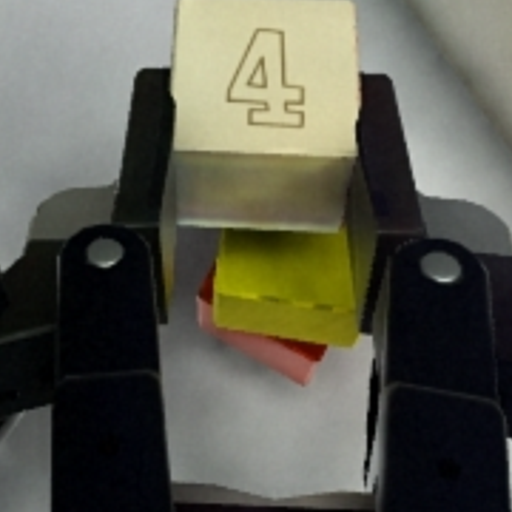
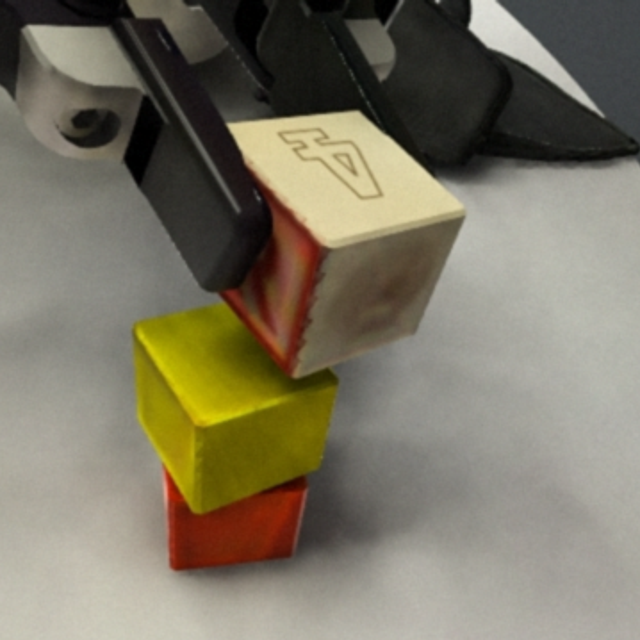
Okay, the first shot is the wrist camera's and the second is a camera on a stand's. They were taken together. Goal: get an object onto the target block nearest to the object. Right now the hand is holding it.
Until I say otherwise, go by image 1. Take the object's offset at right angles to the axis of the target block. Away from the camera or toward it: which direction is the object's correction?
Toward the camera.
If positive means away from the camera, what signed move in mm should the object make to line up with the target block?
-6.3 mm
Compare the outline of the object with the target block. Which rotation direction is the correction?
Clockwise
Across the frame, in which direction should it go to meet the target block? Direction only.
right
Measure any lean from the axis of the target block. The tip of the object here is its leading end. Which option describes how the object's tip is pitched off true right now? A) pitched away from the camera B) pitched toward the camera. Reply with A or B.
B
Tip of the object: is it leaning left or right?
Right.
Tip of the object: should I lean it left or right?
Left.
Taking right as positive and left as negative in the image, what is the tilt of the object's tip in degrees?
2°
